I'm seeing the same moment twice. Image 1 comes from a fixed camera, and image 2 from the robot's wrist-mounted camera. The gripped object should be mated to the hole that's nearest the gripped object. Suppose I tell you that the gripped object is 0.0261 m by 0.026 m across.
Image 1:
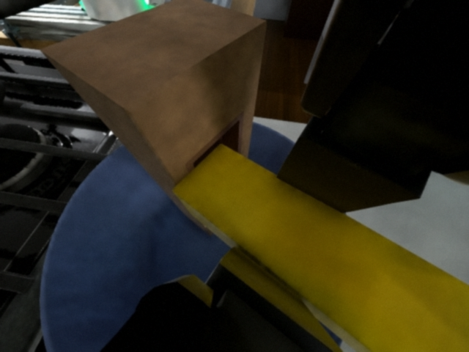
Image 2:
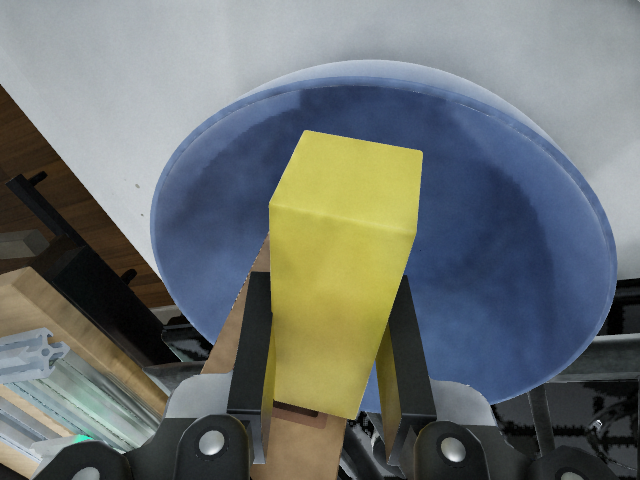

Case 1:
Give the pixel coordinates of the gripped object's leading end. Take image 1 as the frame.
(204, 181)

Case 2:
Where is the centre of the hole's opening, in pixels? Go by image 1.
(220, 160)

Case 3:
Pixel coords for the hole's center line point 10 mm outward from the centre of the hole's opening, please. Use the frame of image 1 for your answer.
(237, 171)

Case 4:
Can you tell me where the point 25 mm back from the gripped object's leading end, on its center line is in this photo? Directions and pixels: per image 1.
(252, 215)

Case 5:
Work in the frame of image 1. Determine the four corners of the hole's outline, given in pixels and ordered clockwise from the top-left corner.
(192, 163), (239, 119), (237, 158), (204, 194)

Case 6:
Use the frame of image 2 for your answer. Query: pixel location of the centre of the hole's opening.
(285, 368)

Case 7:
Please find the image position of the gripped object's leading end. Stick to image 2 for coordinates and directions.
(322, 372)

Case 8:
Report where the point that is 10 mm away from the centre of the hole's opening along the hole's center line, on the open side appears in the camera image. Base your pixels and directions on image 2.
(286, 351)

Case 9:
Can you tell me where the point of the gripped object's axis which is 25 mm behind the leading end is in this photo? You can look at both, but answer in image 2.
(328, 331)

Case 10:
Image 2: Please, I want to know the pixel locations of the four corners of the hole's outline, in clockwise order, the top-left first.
(258, 325), (334, 343), (317, 418), (230, 396)

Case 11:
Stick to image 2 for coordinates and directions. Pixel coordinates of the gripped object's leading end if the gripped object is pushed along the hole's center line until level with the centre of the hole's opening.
(322, 374)

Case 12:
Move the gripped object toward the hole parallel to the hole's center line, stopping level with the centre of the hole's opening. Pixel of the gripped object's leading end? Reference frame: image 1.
(202, 179)

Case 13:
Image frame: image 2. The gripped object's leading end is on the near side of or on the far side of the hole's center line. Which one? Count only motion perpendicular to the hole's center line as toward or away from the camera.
Near side

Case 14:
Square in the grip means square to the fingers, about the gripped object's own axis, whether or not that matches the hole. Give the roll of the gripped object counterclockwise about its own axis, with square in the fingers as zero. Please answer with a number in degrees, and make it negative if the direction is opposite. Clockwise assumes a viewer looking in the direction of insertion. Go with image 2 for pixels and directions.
-12

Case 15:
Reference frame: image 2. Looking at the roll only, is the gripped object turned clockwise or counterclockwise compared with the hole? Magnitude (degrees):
0 degrees

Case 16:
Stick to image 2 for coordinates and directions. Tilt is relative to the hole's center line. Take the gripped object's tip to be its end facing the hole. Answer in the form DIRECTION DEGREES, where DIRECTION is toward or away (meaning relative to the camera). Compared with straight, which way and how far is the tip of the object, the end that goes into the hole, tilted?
away 4

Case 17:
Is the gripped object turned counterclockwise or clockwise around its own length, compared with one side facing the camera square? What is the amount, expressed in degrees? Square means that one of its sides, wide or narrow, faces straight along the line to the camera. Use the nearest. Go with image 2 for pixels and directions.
4 degrees clockwise
